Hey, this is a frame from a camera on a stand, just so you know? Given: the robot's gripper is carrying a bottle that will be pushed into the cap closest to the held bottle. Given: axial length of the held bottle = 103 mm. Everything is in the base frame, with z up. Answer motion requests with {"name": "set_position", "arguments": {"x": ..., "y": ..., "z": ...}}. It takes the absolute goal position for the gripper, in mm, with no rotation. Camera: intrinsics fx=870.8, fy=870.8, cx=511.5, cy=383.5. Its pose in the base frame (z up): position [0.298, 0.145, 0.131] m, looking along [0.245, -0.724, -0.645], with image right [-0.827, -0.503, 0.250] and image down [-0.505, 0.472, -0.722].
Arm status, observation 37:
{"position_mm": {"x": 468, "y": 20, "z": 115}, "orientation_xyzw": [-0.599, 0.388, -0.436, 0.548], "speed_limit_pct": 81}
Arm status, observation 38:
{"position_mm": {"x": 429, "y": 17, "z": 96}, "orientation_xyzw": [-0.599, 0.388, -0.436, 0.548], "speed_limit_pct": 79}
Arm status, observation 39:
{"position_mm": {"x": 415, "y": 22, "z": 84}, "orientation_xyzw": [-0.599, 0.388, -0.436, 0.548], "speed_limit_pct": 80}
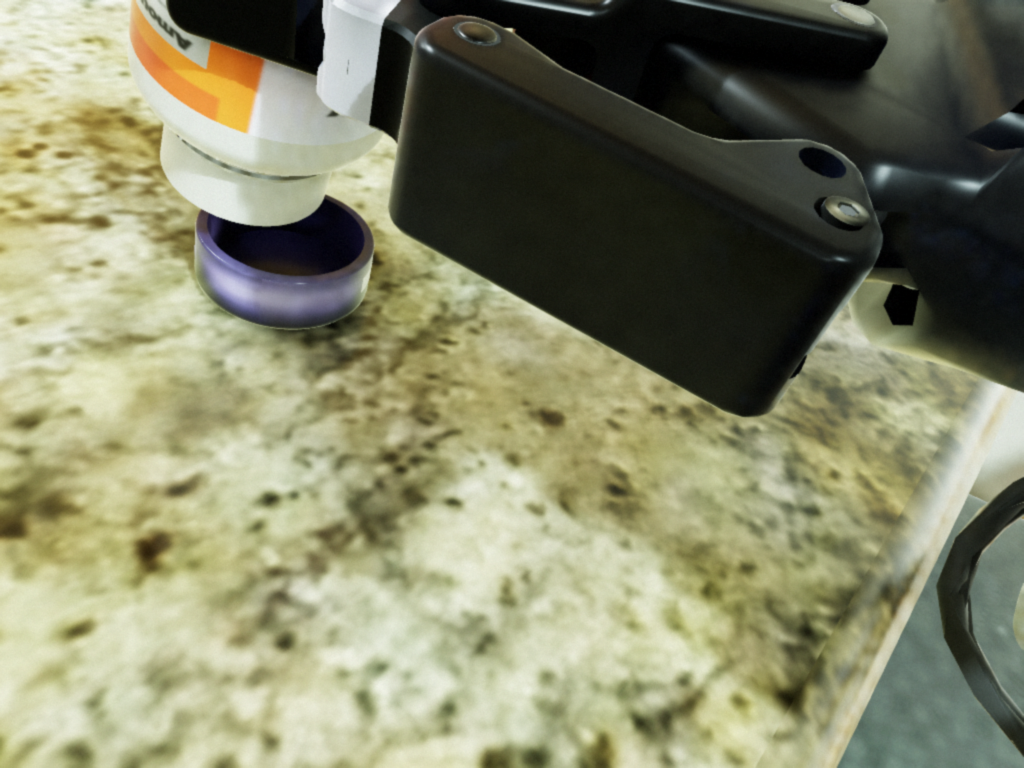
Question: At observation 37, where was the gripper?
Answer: {"x": 468, "y": 20, "z": 115}

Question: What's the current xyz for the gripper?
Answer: {"x": 415, "y": 22, "z": 84}

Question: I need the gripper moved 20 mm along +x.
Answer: {"name": "set_position", "arguments": {"x": 435, "y": 22, "z": 84}}

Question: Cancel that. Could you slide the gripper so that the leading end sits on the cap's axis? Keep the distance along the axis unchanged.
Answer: {"name": "set_position", "arguments": {"x": 407, "y": 16, "z": 84}}
